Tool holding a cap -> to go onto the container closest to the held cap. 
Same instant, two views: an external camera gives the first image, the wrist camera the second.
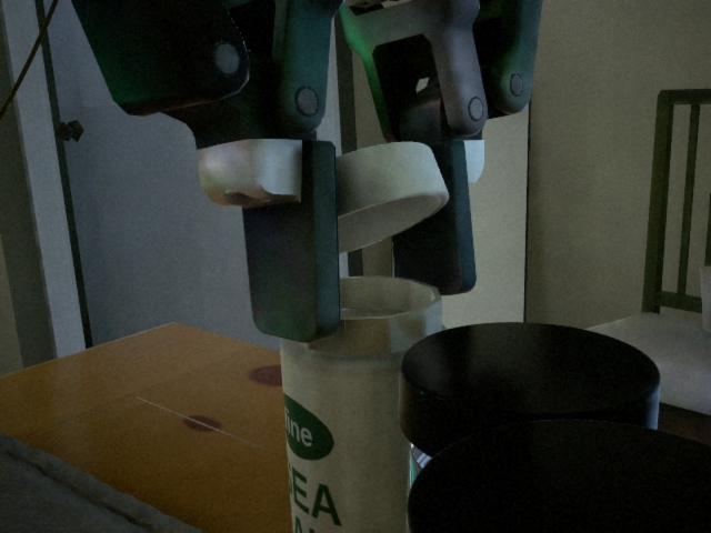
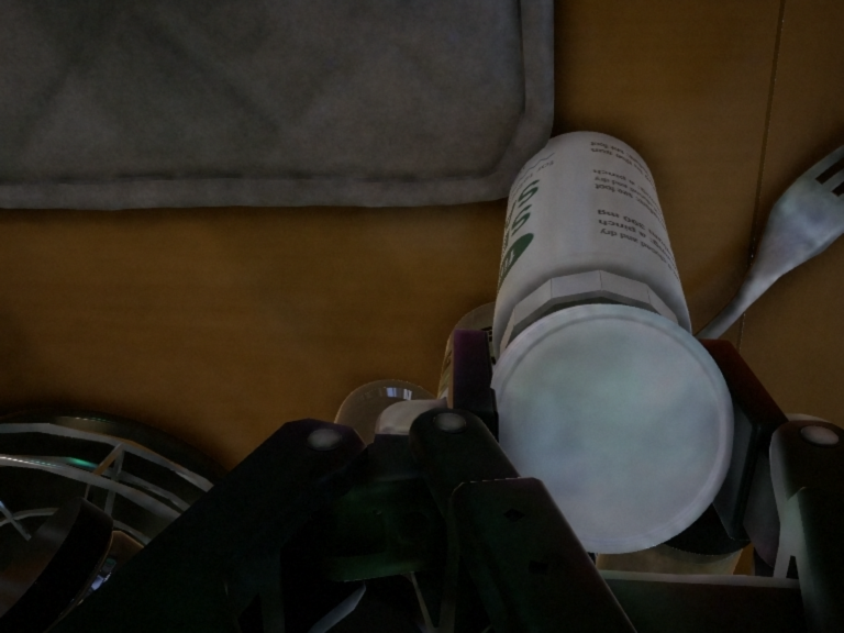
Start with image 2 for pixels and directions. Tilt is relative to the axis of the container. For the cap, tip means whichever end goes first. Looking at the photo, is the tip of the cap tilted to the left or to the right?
To the left.
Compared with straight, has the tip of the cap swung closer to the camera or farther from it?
farther
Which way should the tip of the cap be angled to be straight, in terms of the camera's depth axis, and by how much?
Toward the camera, 28.1°
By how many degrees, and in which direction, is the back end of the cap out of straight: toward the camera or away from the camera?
28.1°, toward the camera
